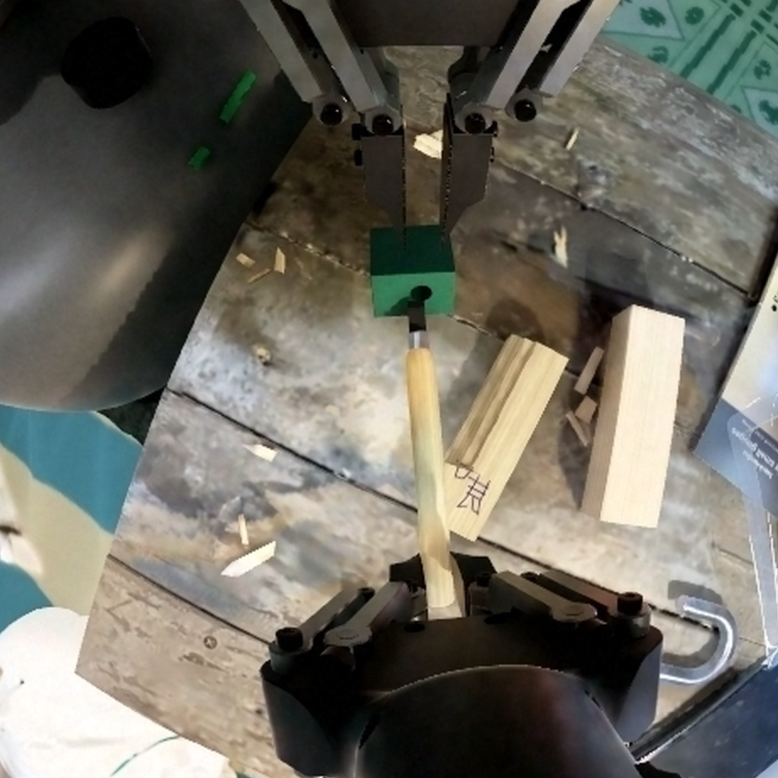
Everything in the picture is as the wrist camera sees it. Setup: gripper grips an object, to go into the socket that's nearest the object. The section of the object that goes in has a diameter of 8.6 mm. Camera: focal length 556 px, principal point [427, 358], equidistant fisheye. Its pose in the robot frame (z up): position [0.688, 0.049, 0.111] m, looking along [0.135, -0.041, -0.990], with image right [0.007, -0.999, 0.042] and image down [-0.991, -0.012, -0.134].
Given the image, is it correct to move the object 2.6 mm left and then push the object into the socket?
Not yet. That move goes the wrong way. Swing the object's rear end 31.3° to the near side, pivoting on its leading end. Move the object 2.6 mm right. Then guide it straight in.

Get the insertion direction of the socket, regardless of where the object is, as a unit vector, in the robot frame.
[0.87, 0.06, -0.50]

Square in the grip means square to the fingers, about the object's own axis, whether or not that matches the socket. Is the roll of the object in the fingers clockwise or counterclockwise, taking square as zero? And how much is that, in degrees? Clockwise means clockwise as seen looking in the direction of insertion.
Hard to tell from this view: somewhere between 18.0° clockwise and 10.0° counterclockwise. I'd look again from closer, or from another side.

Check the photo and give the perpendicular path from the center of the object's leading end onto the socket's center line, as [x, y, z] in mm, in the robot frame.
[0.2, -2.6, 0.1]

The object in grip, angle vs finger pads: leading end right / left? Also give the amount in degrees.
0.3° left

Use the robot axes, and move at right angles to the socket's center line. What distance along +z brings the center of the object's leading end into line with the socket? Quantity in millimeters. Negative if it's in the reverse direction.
0.1

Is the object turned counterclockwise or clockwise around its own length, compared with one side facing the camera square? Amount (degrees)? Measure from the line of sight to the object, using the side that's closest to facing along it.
Hard to tell from this view: probably between 21.0° clockwise and 8.0° counterclockwise. A closer look or another angle would help.
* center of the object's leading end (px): [415, 300]
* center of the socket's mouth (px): [421, 293]
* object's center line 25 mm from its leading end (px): [420, 360]
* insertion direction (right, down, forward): [-0.07, -0.79, 0.61]
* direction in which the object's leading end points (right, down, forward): [-0.08, -0.99, 0.10]
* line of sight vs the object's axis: 78.0°
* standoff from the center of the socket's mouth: 3.9 mm
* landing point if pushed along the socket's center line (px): [415, 293]
